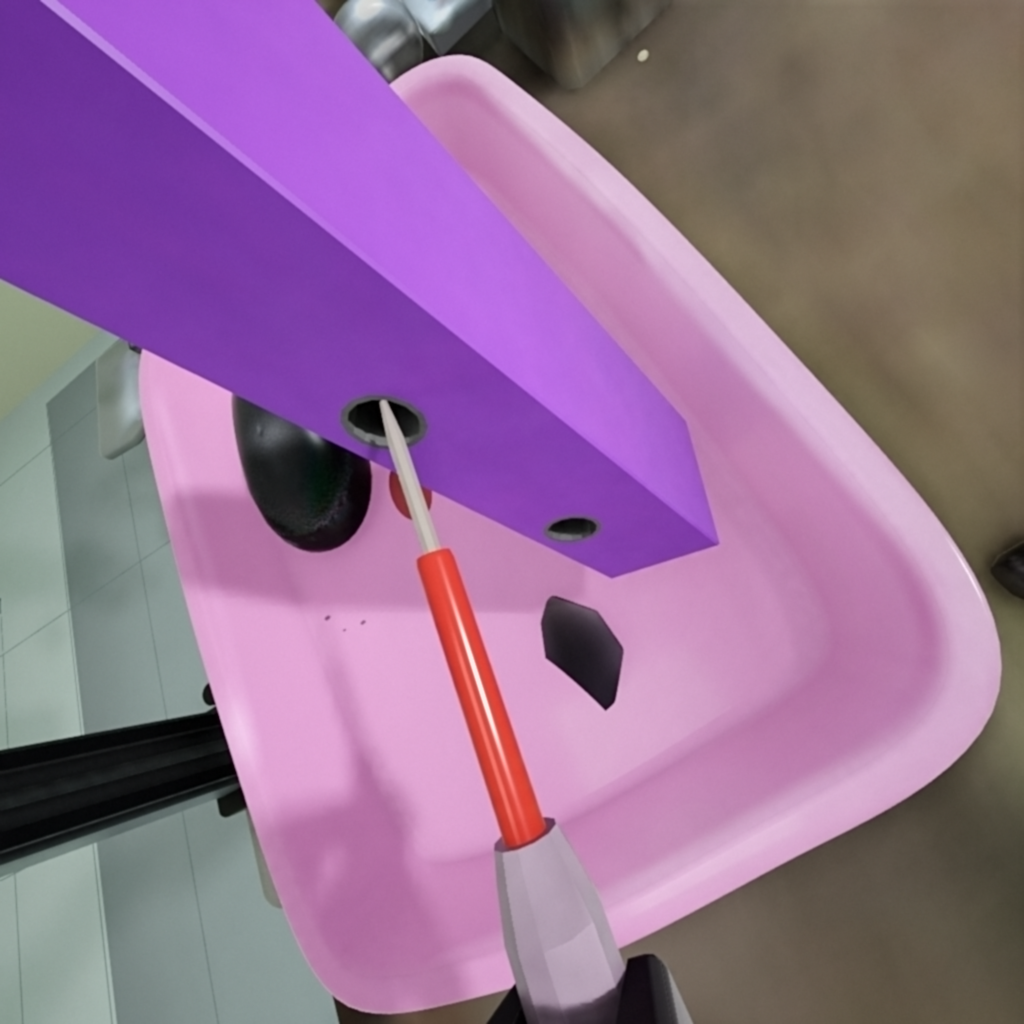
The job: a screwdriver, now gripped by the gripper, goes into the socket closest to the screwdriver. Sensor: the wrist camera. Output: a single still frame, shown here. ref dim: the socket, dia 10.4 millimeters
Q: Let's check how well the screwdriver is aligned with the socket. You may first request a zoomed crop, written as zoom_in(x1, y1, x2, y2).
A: zoom_in(150, 240, 540, 630)
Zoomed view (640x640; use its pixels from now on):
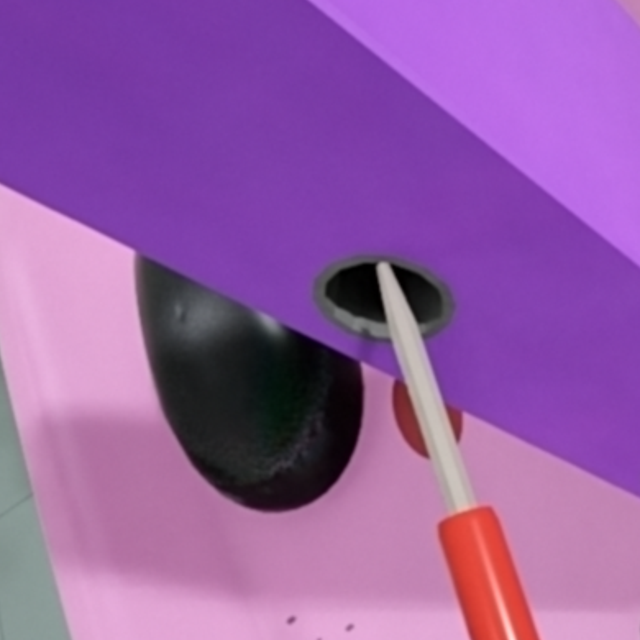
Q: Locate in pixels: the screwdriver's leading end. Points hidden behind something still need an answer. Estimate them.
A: (382, 266)
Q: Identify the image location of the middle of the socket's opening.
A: (385, 302)
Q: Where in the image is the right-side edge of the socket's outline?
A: (444, 311)
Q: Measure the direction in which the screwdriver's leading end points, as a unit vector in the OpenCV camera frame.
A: [-0.34, -0.91, 0.25]
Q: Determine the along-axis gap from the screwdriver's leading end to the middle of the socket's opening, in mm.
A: 1 mm
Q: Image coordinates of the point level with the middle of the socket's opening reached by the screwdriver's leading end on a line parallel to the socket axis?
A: (383, 255)
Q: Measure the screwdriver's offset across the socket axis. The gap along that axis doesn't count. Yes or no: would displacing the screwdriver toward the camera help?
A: No
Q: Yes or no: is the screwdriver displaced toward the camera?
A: Yes
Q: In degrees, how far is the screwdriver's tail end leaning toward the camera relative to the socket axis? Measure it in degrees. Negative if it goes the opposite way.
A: -8
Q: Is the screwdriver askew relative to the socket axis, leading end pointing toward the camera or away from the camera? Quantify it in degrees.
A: Toward, 8 degrees
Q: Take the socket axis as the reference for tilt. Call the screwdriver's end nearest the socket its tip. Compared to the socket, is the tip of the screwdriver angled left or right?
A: Left.
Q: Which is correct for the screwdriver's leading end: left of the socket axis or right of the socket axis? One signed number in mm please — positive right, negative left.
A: -1
